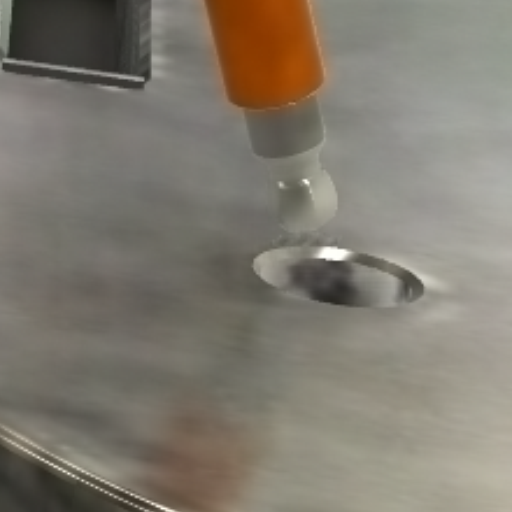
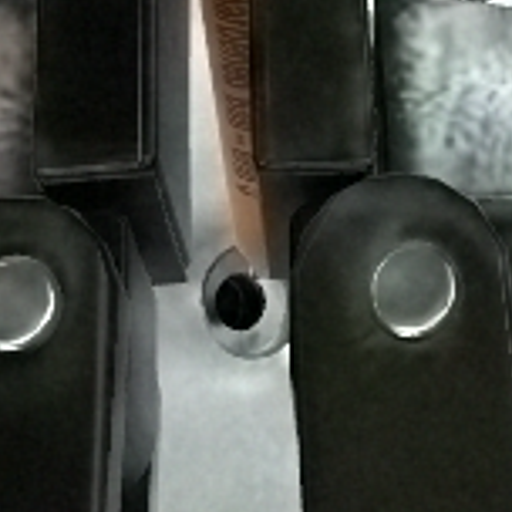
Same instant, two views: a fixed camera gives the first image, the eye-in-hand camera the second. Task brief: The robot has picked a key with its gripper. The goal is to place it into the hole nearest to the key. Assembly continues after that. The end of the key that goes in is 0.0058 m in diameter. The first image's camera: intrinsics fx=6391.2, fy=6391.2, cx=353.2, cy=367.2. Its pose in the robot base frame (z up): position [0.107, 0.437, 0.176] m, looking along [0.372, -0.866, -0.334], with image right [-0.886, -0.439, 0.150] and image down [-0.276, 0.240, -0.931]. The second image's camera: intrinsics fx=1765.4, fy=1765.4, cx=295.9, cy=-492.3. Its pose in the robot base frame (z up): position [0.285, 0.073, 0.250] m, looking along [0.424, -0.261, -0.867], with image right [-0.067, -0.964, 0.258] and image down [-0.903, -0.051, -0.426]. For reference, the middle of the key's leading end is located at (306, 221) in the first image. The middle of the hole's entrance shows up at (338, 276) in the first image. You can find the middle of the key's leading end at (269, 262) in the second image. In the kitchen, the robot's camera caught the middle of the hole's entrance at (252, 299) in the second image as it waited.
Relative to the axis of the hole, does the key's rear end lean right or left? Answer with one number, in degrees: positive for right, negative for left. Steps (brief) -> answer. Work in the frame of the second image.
Leading end at (269, 262)
50 mm back along its center line: (252, 104)
If it were straight, that would be at (394, 233)
The difference has a component of 132.2 px left
At about 9.73 px/mm, that's 132.2 / 9.73 = 13.6 mm
Its rear end leans asin(13.6 / 50) = 16° that way, so its leading end points right
Answer: -16
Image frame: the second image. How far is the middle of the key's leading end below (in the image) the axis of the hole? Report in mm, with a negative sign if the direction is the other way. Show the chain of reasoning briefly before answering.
Leading end at (269, 262), hole at (252, 299)
Gap along the axis ≈ 2.9 mm
Pushed straight in, it lands at (263, 263)
Its miss has a component of 36.6 px up in the image
Scale that way ≈ 8.87 px/mm
Offset = 36.6 / 8.87 = 4.1 mm
Answer: -4.1
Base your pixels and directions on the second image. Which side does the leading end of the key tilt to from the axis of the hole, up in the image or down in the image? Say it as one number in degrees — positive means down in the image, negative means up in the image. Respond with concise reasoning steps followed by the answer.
Leading end at (269, 262)
50 mm back along its center line: (252, 104)
If it were straight, that would be at (394, 233)
The difference has a component of 128.6 px up in the image
At about 10.73 px/mm, that's 128.6 / 10.73 = 12.0 mm
Its rear end leans asin(12.0 / 50) = 14° that way, so its leading end points down in the image
Answer: 14
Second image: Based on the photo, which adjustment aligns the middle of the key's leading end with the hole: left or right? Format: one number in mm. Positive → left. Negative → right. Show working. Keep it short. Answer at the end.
Leading end at (269, 262), hole at (252, 299)
Gap along the axis ≈ 2.9 mm
Pushed straight in, it lands at (263, 263)
Its miss has a component of 10.6 px right
Scale that way ≈ 7.9 px/mm
Offset = 10.6 / 7.9 = 1.3 mm
Answer: 1.3
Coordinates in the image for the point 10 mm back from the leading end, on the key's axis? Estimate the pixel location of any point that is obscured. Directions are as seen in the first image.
(279, 104)
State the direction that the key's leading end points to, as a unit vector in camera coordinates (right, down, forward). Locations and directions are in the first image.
[0.20, 0.88, 0.44]
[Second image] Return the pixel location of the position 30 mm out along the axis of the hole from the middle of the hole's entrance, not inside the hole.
(318, 289)
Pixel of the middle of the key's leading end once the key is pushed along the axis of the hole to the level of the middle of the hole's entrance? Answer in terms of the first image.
(301, 257)
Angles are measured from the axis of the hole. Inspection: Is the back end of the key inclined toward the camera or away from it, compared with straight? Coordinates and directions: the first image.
The back end is inclined 8° toward the camera.
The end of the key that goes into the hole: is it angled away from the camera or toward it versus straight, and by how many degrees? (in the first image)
Away from the camera, 8°
